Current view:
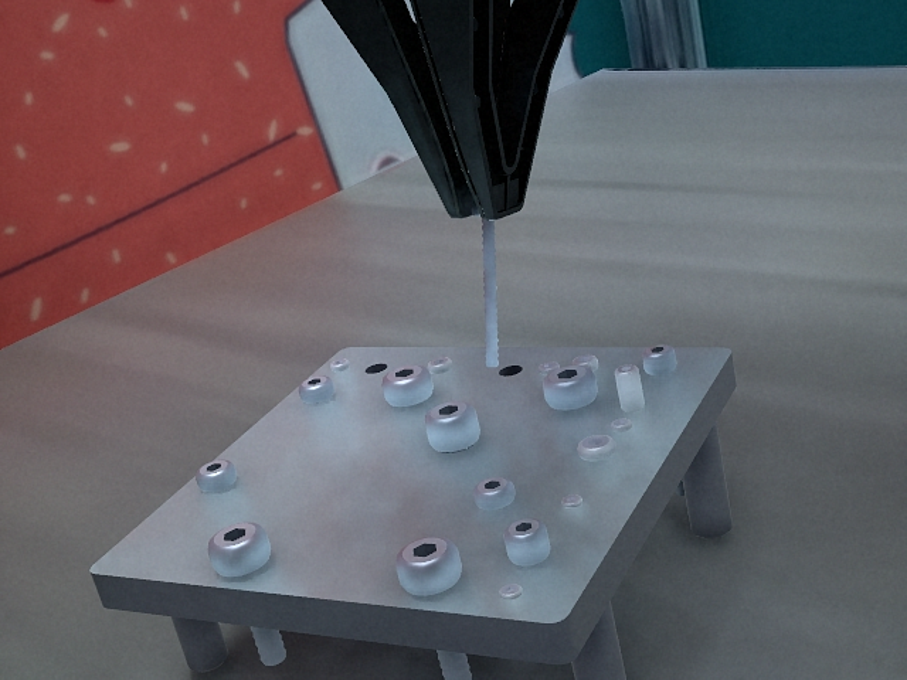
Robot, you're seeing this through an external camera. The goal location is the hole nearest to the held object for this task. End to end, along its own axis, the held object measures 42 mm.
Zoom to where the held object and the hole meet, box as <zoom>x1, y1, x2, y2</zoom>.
<zoom>320, 200, 550, 430</zoom>
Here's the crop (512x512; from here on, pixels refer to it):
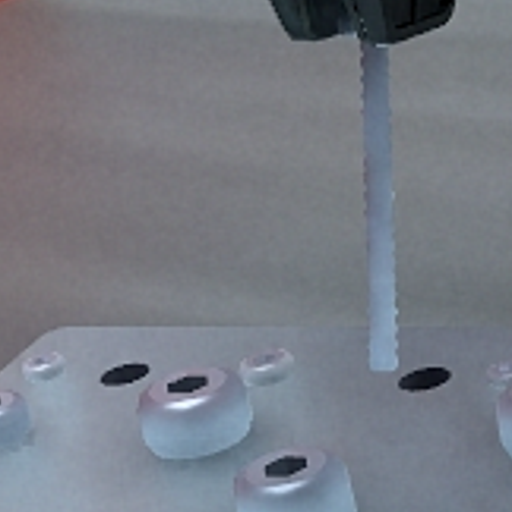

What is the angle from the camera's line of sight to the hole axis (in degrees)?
66 deg

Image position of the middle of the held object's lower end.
[383, 369]

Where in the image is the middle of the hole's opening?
[424, 379]

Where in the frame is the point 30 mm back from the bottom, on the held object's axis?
[376, 100]

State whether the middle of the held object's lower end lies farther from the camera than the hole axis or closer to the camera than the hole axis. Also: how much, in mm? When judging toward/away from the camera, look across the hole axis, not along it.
closer, 6.4 mm

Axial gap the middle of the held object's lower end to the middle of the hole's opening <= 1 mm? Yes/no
no

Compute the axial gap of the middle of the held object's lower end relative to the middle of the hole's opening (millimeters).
5.0 mm

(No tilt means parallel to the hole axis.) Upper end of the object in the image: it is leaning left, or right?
right

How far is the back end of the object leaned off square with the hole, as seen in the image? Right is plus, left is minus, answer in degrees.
11°

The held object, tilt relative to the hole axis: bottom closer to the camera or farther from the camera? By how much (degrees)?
closer, 15 deg

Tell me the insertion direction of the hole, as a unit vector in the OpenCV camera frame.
[0.21, 0.90, 0.37]

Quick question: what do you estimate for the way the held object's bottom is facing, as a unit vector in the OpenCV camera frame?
[0.03, 0.99, 0.13]

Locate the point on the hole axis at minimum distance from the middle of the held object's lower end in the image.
[416, 339]

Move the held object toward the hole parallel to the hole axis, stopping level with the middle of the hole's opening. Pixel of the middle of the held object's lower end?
[392, 409]
